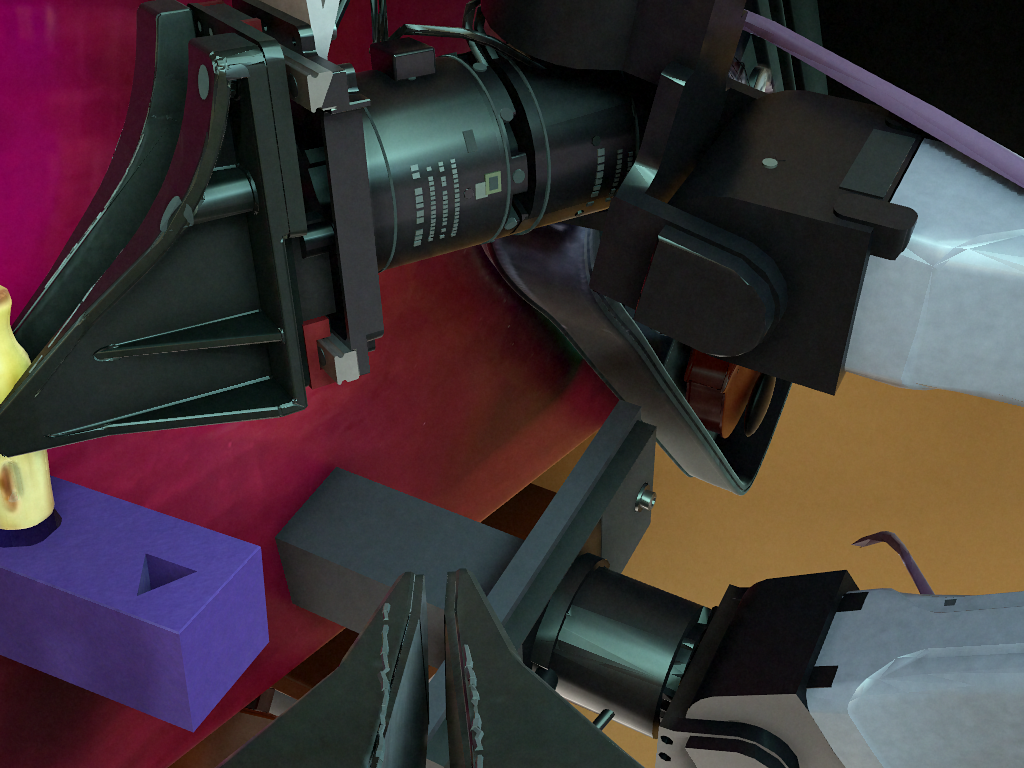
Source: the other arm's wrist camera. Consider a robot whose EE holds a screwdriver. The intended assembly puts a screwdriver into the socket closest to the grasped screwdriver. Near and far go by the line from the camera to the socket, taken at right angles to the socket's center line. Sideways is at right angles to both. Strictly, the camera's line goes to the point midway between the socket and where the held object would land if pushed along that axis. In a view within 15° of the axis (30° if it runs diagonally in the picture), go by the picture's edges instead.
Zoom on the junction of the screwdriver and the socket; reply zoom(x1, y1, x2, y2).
zoom(0, 430, 160, 590)
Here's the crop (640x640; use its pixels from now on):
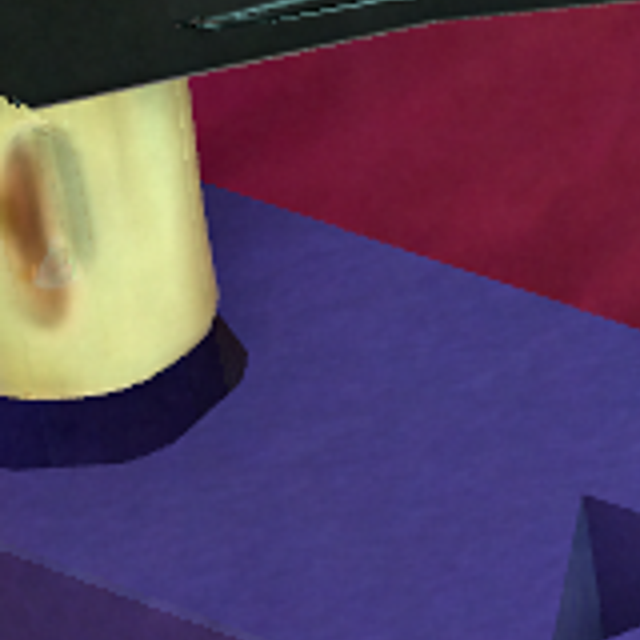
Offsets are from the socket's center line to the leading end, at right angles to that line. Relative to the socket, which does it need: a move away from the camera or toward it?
away
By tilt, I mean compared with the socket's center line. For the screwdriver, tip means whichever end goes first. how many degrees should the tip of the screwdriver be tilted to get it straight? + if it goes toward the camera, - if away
-8°
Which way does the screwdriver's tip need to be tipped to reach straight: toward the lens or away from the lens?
Away from the lens, by 8°.
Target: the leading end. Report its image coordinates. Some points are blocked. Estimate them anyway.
(89, 342)
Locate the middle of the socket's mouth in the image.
(93, 377)
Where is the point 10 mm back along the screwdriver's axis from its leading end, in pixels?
(63, 219)
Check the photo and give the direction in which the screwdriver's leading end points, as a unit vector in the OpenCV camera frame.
[0.00, 0.90, 0.43]
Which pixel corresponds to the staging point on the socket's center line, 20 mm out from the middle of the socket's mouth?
(42, 154)
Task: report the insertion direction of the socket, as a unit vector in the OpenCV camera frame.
[-0.05, 0.84, 0.54]
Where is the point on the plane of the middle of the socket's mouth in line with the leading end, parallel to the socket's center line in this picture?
(106, 416)
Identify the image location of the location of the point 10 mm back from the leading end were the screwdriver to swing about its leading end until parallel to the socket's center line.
(63, 230)
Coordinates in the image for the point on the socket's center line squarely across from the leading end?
(76, 304)
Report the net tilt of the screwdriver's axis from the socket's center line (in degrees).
8°
